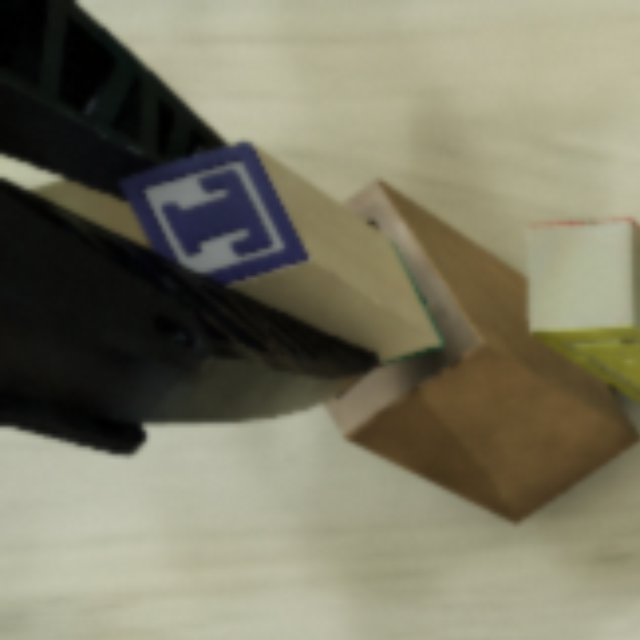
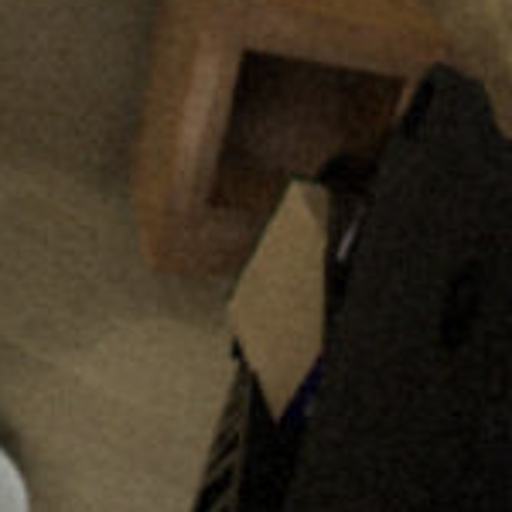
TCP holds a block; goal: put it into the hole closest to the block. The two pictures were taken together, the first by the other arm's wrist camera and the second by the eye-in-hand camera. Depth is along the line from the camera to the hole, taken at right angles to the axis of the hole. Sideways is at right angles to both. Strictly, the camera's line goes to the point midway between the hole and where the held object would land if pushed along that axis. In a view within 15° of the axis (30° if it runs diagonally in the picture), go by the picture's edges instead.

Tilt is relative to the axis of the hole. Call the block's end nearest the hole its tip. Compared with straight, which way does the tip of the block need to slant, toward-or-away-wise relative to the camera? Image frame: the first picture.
Toward the camera

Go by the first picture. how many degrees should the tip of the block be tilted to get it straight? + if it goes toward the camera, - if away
+8°

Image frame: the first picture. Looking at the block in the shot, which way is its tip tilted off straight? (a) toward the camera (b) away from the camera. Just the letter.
b

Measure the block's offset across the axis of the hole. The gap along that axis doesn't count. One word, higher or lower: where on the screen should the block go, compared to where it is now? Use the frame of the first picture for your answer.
higher

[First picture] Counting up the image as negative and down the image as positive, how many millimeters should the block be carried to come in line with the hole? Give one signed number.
-2.4 mm

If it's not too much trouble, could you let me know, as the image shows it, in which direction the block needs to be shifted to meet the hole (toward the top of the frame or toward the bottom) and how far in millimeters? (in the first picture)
Toward the top of the frame, 2.4 mm

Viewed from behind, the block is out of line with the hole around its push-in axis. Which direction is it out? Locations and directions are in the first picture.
Clockwise

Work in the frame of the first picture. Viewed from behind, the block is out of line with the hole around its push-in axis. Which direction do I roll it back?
Counterclockwise

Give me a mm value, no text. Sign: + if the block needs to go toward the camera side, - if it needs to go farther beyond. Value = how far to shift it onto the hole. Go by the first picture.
-18.0
